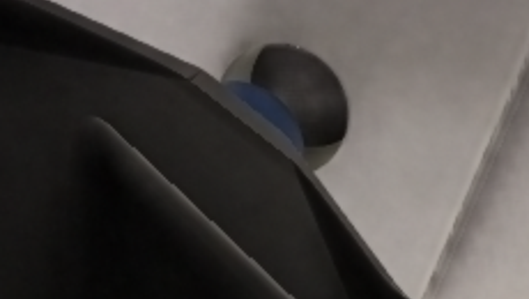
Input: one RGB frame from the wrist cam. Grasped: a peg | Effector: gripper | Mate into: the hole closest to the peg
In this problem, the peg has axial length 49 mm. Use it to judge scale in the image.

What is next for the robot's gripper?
Tilt the peg's back end 6 degrees left and 5 degrees toward the bottom of the picture, pivoting on its leading end. Shift the peg 2.2 mm right and 2.4 mm toward the top of the picture. Then push it straight in.
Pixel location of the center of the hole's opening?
x=278, y=111
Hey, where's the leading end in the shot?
x=235, y=149
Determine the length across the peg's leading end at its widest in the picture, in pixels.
139
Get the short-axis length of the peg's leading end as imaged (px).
131
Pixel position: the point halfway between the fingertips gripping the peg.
x=161, y=175
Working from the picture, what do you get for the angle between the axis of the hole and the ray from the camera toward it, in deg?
23
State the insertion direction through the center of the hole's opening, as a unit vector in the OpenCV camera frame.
[0.44, -0.26, 0.86]
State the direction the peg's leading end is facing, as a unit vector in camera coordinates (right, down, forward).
[0.35, -0.19, 0.92]
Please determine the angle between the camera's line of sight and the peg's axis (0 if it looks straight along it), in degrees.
18
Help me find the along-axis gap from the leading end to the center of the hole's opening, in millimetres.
9.5
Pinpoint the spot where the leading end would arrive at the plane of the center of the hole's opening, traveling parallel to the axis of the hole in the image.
x=261, y=128
